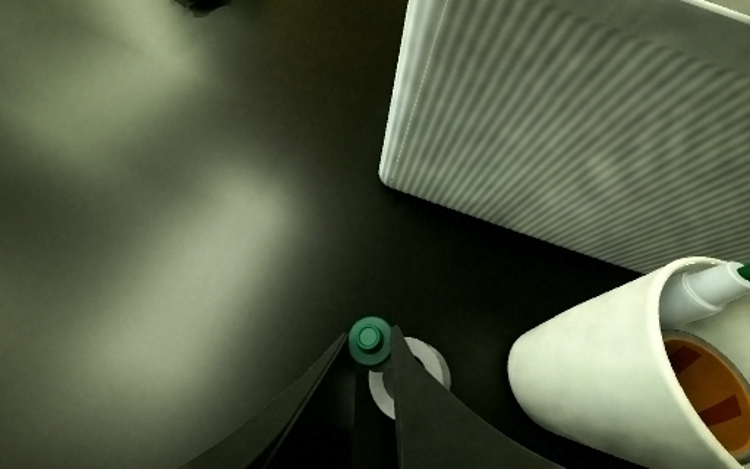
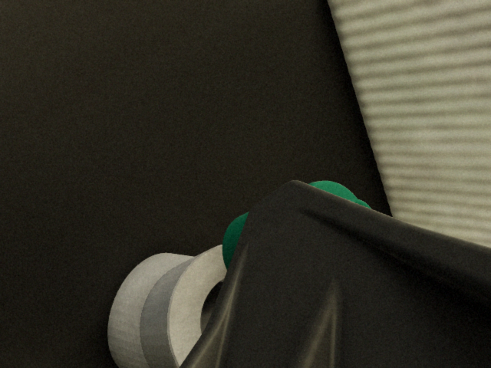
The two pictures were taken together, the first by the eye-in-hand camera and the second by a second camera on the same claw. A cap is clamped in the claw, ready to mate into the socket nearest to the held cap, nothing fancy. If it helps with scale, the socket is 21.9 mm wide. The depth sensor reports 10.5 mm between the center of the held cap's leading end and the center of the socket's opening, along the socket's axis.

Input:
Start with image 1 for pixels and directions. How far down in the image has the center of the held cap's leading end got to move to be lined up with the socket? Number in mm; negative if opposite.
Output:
9.2
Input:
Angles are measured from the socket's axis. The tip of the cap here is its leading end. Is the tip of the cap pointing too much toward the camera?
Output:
No
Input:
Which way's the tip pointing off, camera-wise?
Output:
Away from the camera.
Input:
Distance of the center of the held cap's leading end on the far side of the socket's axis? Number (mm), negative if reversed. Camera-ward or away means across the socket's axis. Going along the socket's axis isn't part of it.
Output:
10.1
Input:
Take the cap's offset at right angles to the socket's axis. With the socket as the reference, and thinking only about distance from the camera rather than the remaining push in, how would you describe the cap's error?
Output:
Further from the camera than the target
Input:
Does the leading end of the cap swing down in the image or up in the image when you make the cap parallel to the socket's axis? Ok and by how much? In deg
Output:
up, 9 degrees
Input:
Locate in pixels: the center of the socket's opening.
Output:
[404, 377]
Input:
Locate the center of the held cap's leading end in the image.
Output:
[378, 352]
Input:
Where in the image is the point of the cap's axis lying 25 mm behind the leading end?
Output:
[369, 338]
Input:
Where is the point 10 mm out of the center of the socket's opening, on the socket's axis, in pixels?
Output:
[398, 377]
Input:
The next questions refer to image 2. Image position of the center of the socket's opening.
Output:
[246, 321]
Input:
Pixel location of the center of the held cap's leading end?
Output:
[254, 253]
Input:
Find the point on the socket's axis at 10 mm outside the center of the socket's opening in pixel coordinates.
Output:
[266, 319]
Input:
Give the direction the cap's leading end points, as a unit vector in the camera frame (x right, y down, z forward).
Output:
[-0.59, 0.28, 0.76]
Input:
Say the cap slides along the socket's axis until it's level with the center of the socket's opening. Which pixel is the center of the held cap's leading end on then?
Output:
[235, 260]
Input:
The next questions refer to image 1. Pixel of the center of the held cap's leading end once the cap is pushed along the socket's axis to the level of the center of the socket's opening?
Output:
[385, 354]
